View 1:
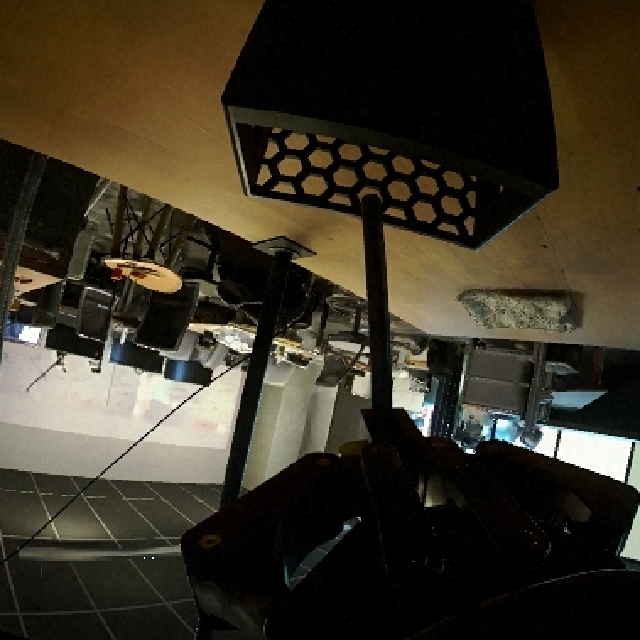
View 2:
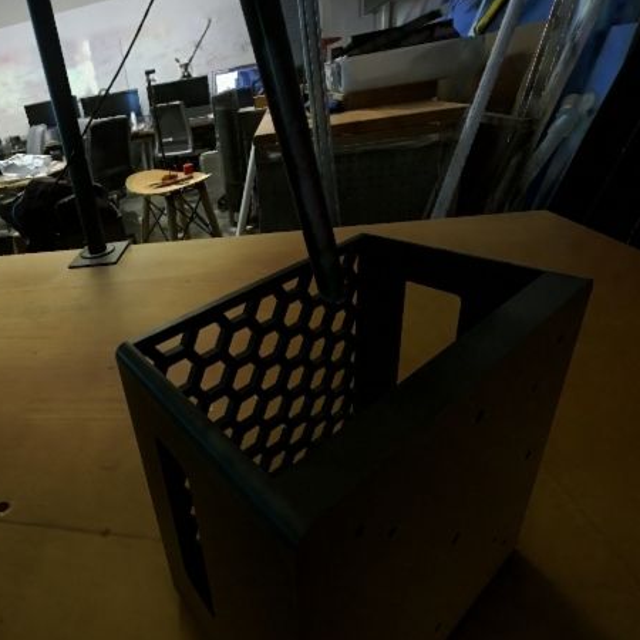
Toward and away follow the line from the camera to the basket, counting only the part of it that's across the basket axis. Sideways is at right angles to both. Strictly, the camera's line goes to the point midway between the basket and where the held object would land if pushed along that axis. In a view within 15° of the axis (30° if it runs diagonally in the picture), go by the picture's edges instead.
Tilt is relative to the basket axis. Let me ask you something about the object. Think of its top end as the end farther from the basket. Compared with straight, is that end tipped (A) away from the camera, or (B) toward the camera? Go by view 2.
B

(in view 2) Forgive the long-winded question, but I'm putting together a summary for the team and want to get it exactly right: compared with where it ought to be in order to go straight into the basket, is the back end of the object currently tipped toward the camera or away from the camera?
Toward

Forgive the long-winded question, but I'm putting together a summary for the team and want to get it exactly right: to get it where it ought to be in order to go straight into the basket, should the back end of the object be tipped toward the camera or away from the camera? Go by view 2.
Away

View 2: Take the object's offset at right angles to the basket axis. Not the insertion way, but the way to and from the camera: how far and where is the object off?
4.1 mm too far from the camera

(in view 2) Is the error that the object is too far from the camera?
Yes

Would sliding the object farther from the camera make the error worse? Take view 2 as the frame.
Yes

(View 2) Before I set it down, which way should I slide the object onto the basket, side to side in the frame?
Right

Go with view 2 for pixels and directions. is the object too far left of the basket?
yes

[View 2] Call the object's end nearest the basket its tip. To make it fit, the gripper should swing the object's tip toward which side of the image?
Left

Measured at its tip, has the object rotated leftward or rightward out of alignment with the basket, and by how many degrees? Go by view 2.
Rightward, 10°

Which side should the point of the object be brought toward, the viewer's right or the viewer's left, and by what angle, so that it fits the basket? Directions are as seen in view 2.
The viewer's left, 10°
